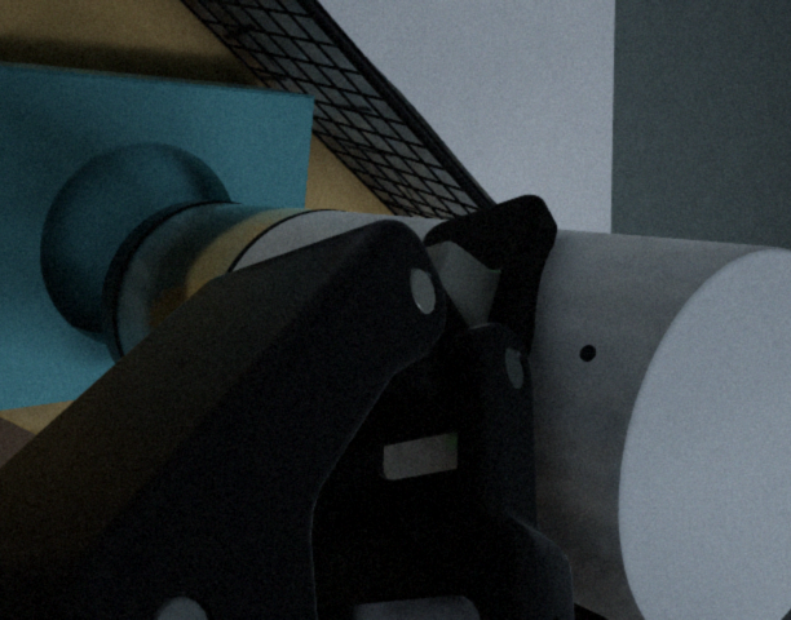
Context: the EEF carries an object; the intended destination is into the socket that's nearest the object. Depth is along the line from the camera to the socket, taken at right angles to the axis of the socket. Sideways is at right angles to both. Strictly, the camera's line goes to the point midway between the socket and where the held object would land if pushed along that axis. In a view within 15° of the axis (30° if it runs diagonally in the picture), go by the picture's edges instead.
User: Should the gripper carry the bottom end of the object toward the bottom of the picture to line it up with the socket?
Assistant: No
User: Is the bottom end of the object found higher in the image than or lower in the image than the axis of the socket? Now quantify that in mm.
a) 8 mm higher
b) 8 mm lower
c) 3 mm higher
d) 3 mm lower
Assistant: b
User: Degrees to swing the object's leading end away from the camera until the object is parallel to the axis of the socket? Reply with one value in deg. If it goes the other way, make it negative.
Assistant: -8
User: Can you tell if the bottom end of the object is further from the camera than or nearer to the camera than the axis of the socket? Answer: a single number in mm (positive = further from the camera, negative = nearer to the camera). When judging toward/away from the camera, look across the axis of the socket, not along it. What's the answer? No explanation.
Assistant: 11
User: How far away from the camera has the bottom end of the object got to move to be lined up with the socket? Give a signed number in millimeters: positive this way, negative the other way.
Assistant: -11
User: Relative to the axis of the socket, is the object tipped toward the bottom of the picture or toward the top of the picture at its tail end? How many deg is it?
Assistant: 6° up
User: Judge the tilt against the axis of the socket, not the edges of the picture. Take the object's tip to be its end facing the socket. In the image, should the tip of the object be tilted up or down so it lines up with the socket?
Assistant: up
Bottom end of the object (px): (203, 305)
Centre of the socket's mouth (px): (145, 247)
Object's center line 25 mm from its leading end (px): (242, 315)
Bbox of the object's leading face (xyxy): [98, 200, 294, 408]
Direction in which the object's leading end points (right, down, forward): [-0.59, -0.12, 0.80]
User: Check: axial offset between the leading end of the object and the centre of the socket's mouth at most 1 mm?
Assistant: No
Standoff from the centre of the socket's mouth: 26 mm
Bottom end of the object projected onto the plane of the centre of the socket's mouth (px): (162, 283)
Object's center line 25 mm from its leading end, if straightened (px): (248, 328)
